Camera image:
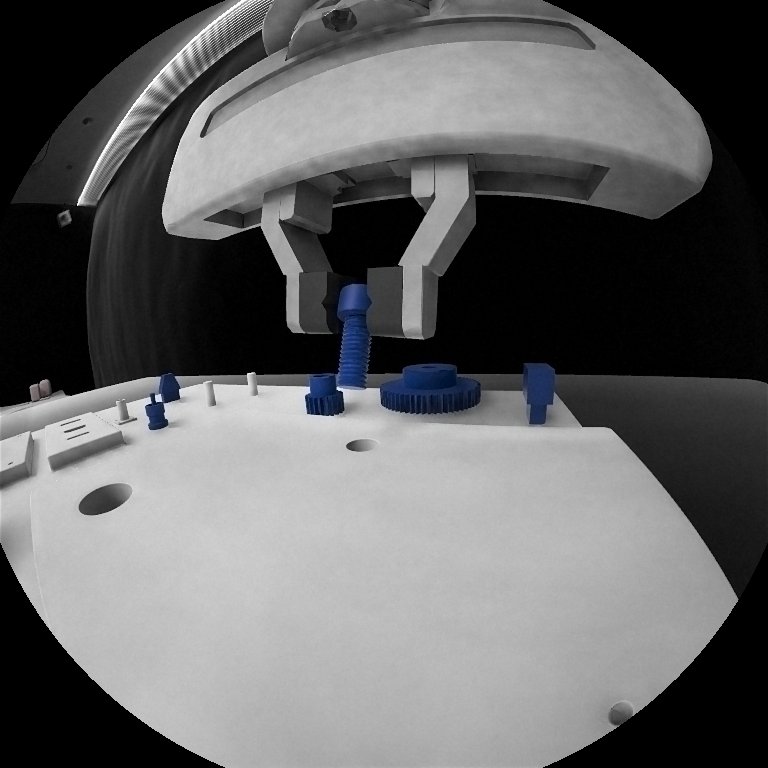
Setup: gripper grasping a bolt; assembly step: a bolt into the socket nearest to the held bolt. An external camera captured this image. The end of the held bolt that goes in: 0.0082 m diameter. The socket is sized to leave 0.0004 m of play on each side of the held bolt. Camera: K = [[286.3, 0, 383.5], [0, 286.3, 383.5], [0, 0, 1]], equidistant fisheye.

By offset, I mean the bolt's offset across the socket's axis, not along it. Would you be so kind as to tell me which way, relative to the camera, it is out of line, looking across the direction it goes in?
Away from the camera
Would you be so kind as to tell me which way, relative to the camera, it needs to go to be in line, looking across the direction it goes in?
Toward the camera
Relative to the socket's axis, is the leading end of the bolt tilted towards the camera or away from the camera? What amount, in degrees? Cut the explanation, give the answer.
18 deg towards
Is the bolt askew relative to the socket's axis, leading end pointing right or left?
Left
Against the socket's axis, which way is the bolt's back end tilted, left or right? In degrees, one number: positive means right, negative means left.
10
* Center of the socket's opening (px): (362, 444)
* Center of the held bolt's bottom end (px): (351, 388)
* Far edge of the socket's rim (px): (361, 438)
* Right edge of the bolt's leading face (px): (366, 389)
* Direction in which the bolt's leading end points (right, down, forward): [-0.09, 0.99, -0.14]
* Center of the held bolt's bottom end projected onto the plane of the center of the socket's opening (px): (356, 443)
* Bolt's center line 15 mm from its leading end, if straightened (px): (347, 332)
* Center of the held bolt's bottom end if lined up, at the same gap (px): (357, 388)
